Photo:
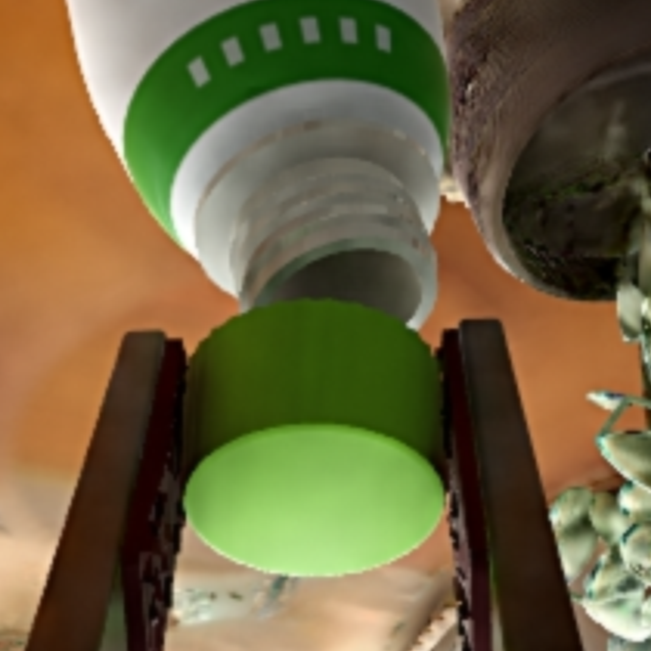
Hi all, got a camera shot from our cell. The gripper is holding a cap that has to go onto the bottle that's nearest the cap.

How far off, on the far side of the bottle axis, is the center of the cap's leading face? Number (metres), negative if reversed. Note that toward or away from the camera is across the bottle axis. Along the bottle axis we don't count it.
0.0005
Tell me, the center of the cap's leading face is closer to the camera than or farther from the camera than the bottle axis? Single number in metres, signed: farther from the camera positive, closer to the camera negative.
0.0005
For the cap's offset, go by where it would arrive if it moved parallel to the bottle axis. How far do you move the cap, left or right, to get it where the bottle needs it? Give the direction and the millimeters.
6.6 mm right
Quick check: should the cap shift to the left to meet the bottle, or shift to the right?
It should shift to the right.
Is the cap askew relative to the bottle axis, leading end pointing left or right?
Right
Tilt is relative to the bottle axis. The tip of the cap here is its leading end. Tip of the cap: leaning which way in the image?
Right
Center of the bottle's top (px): x=345, y=305
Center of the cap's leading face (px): x=312, y=383
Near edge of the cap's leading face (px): x=288, y=299
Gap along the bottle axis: 0.0092 m
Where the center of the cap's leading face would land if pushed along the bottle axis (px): x=296, y=323
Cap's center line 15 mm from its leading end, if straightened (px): x=341, y=491
